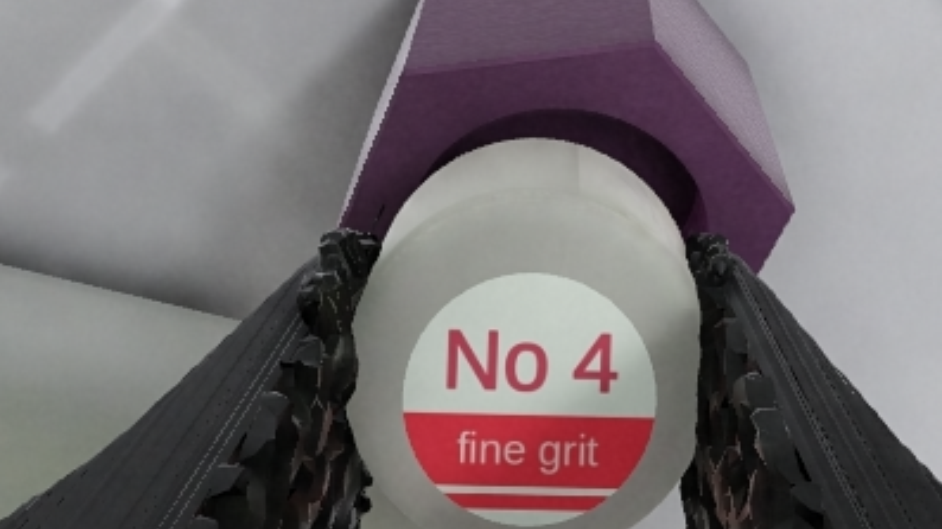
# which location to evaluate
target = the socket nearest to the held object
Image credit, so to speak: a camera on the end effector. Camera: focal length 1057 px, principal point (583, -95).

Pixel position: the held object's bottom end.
(533, 296)
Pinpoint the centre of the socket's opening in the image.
(558, 240)
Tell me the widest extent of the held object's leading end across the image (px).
320 px
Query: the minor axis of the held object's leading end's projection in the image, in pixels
314 px
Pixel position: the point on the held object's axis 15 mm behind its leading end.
(529, 366)
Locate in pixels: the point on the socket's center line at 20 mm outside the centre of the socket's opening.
(555, 383)
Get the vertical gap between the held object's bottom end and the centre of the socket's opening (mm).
12 mm
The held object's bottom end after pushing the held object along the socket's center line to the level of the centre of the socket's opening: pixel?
(537, 218)
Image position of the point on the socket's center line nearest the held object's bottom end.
(556, 320)
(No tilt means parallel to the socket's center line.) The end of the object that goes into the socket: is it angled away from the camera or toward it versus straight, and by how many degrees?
Away from the camera, 19°
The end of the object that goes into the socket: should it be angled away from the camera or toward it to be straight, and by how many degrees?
Toward the camera, 19°
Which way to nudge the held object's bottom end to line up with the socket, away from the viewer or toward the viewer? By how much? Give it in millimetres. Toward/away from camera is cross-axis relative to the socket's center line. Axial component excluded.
away, 3 mm
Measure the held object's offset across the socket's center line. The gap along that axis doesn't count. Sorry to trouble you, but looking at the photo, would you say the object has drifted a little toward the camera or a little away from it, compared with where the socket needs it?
toward
